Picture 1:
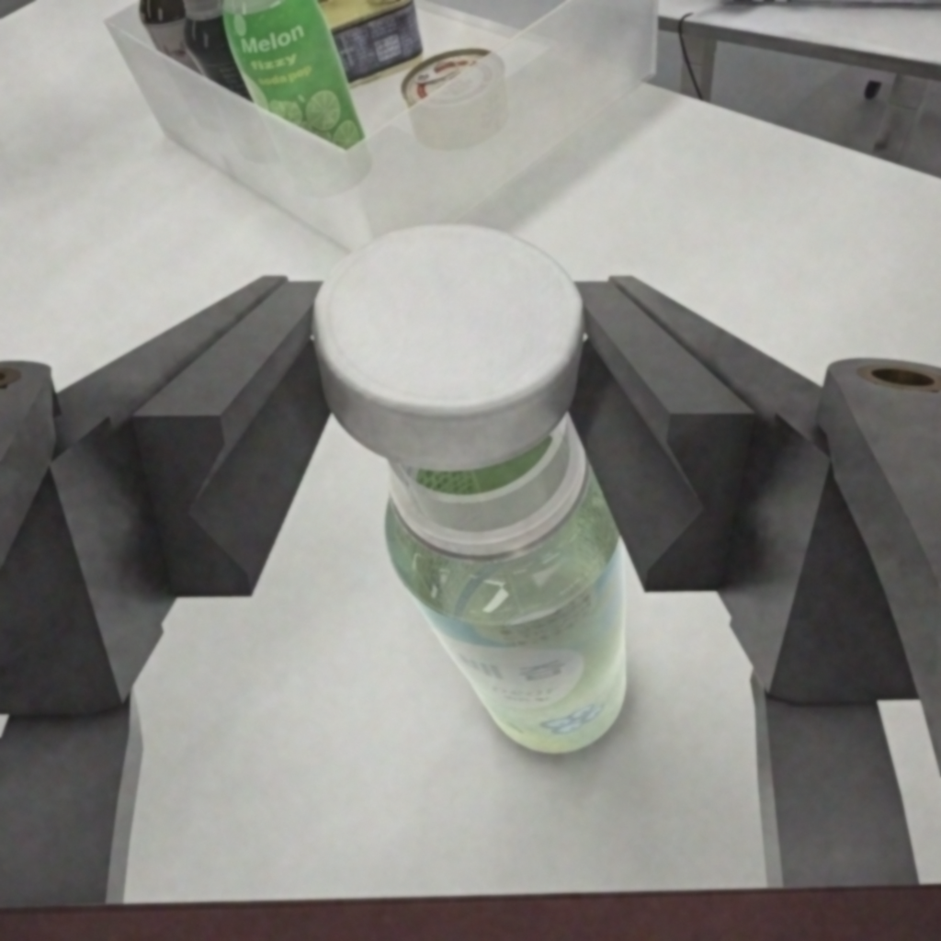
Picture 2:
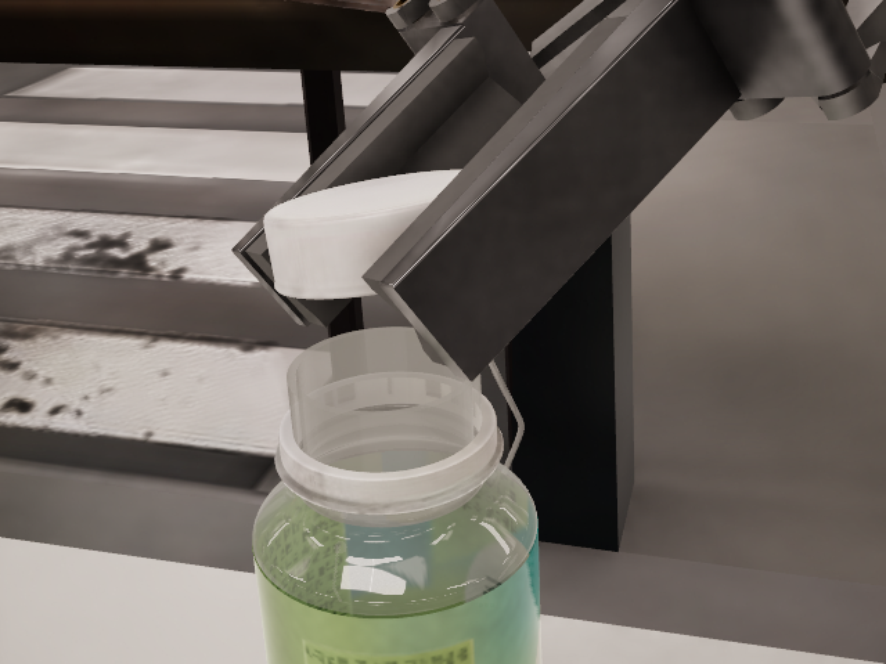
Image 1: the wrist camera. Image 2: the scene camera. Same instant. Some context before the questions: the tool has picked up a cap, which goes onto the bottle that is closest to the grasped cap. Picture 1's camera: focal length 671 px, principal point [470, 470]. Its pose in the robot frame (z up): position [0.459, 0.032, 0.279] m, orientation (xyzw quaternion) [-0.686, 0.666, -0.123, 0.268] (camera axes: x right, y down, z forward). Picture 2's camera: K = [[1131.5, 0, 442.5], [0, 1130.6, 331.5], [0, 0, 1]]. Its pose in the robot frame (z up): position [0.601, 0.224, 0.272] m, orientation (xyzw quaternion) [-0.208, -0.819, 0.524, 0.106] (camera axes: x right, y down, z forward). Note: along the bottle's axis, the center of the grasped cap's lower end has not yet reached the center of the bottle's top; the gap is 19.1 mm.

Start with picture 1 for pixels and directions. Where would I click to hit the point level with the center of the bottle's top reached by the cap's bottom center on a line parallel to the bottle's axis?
[472, 434]

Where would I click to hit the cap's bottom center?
[449, 366]

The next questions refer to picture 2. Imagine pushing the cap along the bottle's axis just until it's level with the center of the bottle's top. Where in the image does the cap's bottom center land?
[398, 363]

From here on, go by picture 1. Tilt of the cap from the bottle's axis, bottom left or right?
Left

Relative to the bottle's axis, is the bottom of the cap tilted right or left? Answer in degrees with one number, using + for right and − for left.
-12

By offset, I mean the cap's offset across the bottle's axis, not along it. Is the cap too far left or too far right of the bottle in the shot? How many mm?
Left, 0.8 mm

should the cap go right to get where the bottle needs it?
yes

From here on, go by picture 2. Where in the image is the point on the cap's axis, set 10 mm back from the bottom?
[380, 208]

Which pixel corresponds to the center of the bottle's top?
[383, 368]

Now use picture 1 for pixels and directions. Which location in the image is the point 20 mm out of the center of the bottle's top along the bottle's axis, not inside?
[449, 348]

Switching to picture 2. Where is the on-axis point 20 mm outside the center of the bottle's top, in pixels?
[375, 264]

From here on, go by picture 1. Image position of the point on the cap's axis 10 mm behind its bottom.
[449, 320]

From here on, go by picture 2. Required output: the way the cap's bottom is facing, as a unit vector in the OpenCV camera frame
[0.16, 0.95, 0.27]

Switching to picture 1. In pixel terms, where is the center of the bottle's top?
[472, 422]

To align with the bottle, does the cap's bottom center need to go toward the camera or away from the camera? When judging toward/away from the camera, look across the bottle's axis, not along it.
Away

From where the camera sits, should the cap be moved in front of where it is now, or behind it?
behind

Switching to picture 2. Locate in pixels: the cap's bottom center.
[391, 265]

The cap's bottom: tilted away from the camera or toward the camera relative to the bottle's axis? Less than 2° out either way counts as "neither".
Toward

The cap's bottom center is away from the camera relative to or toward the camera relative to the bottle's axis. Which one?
Away

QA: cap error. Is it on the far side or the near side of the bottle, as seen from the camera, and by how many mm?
Far side, 1.3 mm
